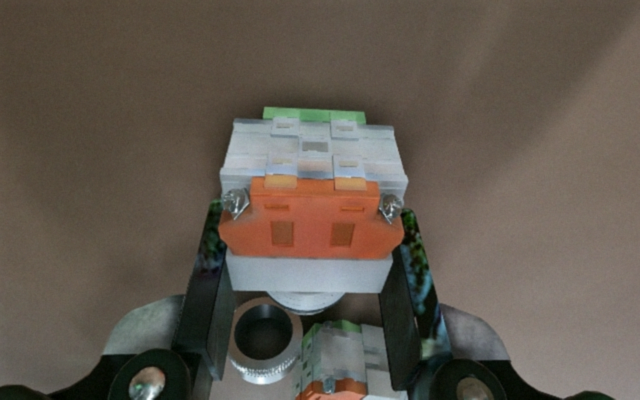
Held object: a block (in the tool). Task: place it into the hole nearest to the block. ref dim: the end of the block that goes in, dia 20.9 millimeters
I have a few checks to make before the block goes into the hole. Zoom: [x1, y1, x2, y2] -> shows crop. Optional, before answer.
[50, 20, 430, 400]
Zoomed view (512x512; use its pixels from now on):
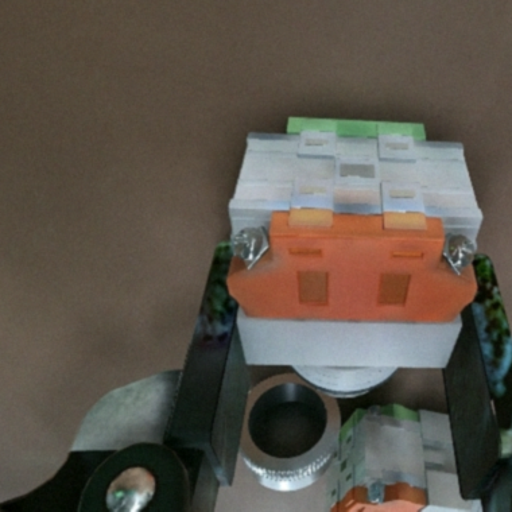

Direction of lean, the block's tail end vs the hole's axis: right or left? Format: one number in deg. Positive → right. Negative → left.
0

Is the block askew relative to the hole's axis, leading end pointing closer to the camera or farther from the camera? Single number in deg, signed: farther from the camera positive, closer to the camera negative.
4

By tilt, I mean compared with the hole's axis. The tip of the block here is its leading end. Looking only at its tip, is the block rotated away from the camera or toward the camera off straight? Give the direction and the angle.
Away from the camera, 4°

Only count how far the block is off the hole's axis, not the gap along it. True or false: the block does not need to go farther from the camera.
True

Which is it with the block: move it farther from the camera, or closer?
Move it closer to the camera, 1 mm.
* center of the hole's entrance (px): (288, 418)
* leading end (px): (343, 356)
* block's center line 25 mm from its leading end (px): (348, 291)
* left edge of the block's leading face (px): (298, 358)
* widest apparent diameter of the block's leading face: 89 px
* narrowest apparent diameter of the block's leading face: 79 px
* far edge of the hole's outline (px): (289, 382)
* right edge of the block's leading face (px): (387, 354)
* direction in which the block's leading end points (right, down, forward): [-0.07, 0.69, 0.72]
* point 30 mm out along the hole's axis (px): (282, 356)
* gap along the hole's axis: 28 mm
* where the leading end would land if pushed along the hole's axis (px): (340, 413)
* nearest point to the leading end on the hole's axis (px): (282, 361)
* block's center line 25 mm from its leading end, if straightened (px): (348, 285)
